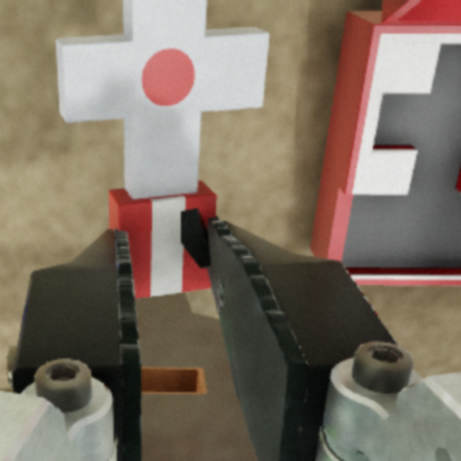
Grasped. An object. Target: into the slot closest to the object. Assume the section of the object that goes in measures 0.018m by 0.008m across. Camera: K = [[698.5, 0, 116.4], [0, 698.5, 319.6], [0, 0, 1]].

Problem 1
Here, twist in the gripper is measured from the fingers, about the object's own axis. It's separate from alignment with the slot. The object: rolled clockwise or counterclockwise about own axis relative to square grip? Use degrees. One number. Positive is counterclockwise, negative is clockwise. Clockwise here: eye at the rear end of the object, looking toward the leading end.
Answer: 14

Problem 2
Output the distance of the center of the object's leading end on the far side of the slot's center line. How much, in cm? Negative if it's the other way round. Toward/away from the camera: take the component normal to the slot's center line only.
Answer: -0.75

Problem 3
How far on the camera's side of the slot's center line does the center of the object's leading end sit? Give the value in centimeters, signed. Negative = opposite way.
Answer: 0.75

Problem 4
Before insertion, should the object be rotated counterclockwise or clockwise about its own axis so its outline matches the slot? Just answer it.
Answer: Clockwise

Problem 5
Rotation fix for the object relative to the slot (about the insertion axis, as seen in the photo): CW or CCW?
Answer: CW

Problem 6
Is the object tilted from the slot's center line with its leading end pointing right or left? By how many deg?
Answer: 1 degree right
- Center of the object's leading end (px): x=160, y=285
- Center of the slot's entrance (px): x=156, y=380
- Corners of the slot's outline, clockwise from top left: x=114, y=368, x=197, y=369, x=201, y=392, x=114, y=391
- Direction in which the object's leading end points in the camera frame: [0.01, 0.85, 0.52]
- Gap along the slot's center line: 2.76 cm
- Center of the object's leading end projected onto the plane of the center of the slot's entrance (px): x=156, y=400
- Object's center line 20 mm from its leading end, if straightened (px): x=163, y=185
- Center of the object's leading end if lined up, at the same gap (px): x=160, y=268
